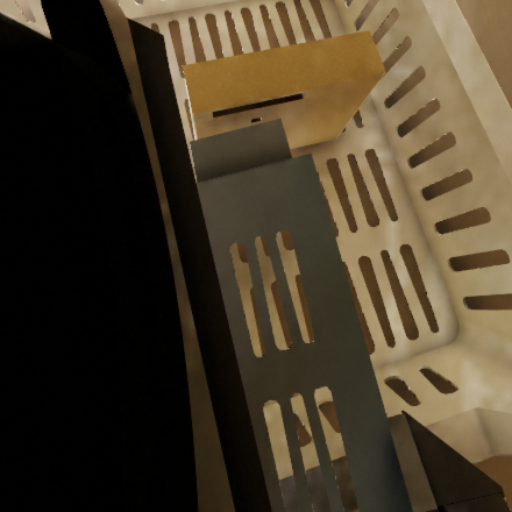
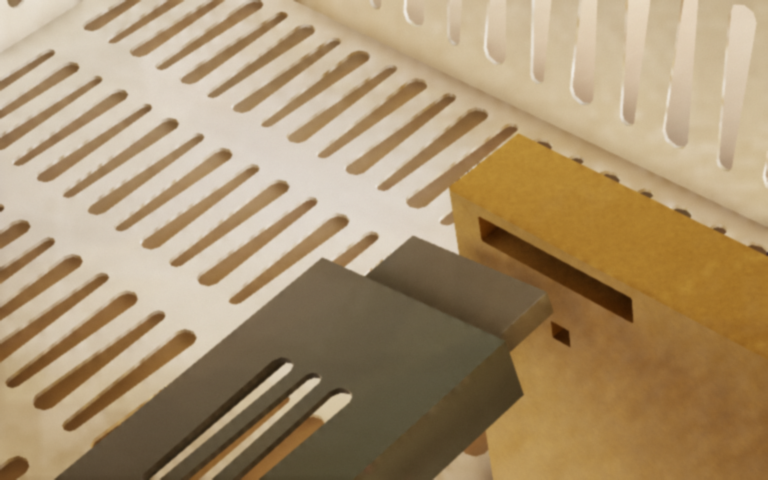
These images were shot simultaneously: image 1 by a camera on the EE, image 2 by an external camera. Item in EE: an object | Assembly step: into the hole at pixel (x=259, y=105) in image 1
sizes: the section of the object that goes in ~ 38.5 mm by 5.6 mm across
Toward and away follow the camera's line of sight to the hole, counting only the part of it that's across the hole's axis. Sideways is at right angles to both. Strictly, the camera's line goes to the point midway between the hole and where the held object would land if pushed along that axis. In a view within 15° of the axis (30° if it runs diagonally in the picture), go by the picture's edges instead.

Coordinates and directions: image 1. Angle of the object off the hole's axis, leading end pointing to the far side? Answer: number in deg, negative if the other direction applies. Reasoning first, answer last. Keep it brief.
If it were straight, the object would be seen about 72° from end-on
It's seen about 76° from end-on
Its tail end leans 76 - 72 = 4° to the far side, so its leading end points to the near side
So: -4

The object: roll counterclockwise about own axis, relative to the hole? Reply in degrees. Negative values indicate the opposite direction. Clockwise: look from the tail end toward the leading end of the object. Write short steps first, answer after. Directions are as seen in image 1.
Across its leading end, its midline runs from (190, 143) to (281, 119)
Matched to the hole, that would run from (189, 141) to (281, 121)
So it's rolled about 9° counterclockwise
So: +9
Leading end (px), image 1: (236, 131)
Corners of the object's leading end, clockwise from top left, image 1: (189, 141), (281, 117), (281, 121), (191, 144)
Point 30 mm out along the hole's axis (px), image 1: (278, 174)
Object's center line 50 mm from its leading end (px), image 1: (265, 259)
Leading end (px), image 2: (480, 273)
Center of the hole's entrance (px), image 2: (553, 268)
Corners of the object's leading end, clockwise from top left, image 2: (411, 234), (547, 292), (554, 313), (419, 255)
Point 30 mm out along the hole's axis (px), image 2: (448, 356)
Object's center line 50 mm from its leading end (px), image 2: (300, 431)
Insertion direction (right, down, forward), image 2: [0.70, -0.54, 0.46]
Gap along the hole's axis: 8.5 mm
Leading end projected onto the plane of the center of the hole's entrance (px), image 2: (509, 249)
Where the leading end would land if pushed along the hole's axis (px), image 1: (231, 112)
